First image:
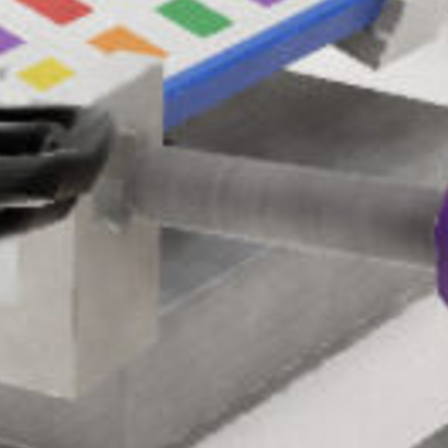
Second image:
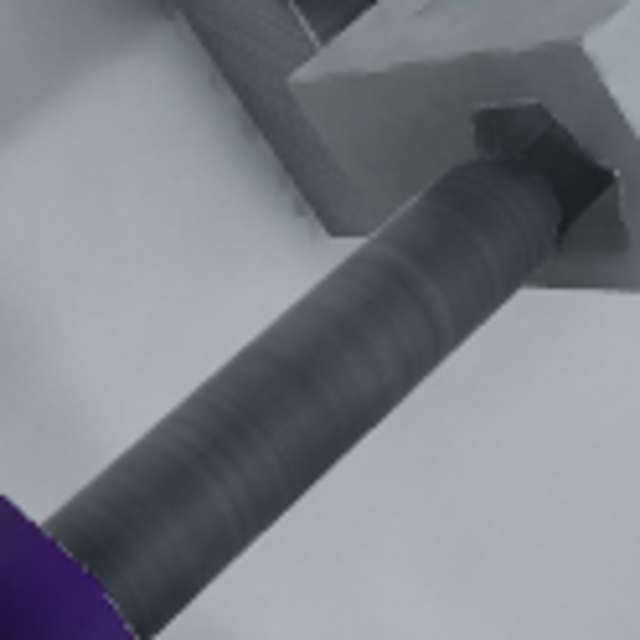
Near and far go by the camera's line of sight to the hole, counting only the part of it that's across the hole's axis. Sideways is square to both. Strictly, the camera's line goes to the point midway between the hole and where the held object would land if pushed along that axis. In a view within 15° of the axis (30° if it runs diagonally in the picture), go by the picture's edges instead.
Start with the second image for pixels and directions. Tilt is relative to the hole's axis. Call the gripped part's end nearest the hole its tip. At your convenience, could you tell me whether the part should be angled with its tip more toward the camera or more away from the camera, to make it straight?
Toward
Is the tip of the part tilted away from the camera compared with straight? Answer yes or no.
yes
